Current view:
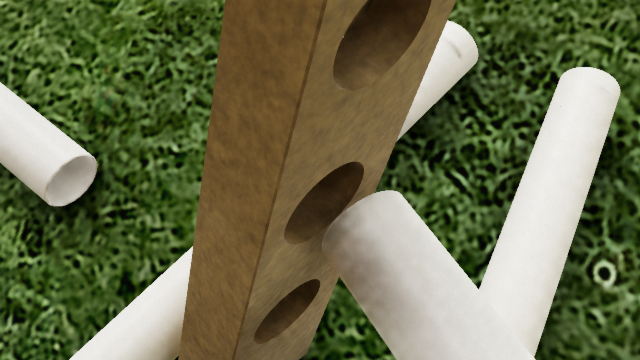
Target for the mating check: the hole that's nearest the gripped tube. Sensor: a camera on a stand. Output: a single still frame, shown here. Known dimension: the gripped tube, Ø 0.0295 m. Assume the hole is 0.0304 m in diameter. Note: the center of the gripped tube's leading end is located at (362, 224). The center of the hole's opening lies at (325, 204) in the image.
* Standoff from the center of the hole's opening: 5.9 mm

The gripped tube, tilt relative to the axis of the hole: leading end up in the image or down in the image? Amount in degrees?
Up, 9°

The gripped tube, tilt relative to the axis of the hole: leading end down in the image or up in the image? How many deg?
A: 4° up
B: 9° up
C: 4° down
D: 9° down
B
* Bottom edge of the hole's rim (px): (287, 243)

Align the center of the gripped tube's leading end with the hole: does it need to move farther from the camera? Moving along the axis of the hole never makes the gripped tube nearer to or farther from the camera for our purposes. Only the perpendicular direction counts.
No

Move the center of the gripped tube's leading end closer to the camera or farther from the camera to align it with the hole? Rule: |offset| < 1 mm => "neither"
Closer
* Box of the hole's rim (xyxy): [284, 161, 363, 244]

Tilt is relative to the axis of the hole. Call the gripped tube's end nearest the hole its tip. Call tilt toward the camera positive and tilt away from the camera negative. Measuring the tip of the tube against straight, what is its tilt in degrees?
-9°
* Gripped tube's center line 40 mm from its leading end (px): (442, 330)
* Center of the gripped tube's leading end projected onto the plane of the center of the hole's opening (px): (349, 211)
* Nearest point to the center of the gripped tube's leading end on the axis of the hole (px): (339, 217)
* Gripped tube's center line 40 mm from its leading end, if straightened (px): (462, 317)
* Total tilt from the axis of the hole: 13°
